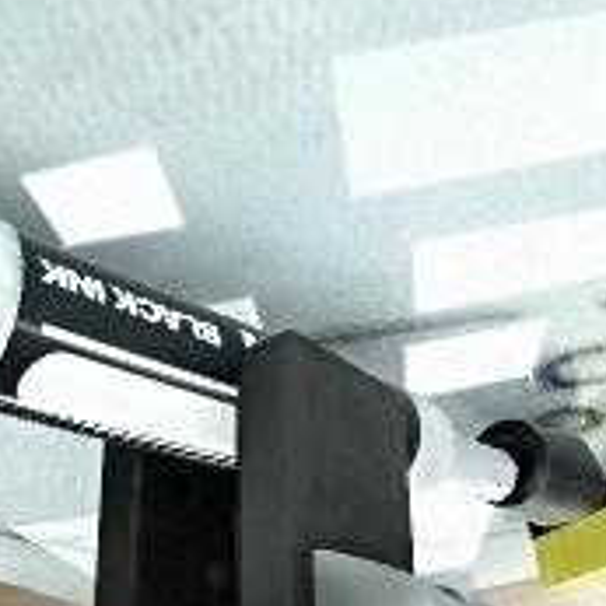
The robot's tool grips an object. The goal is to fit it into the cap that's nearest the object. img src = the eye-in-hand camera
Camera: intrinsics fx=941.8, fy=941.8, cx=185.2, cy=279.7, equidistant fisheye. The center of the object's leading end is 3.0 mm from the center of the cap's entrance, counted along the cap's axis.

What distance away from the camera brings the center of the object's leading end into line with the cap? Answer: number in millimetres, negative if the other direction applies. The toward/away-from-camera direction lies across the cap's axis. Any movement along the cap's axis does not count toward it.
-0.2
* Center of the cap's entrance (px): (507, 463)
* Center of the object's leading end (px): (493, 475)
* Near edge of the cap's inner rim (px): (532, 470)
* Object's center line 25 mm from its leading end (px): (418, 453)
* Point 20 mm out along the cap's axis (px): (453, 445)
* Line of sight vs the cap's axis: 26°
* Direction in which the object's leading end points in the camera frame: [0.70, 0.30, 0.65]
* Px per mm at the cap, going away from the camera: 5.1
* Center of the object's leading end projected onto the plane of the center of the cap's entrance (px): (501, 477)
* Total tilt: 1°
